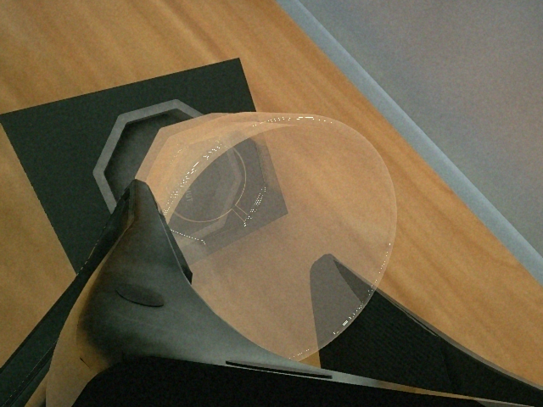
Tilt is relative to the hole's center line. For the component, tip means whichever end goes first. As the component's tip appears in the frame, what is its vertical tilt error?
Tip tilted up

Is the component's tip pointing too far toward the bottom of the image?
No

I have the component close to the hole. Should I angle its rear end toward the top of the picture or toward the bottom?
Top

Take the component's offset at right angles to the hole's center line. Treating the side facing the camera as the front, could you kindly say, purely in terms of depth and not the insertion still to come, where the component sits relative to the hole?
Behind it

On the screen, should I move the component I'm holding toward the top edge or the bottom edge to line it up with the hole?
top

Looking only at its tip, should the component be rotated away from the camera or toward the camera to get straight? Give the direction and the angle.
Toward the camera, 6°

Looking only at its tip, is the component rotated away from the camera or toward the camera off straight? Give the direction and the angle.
Away from the camera, 6°
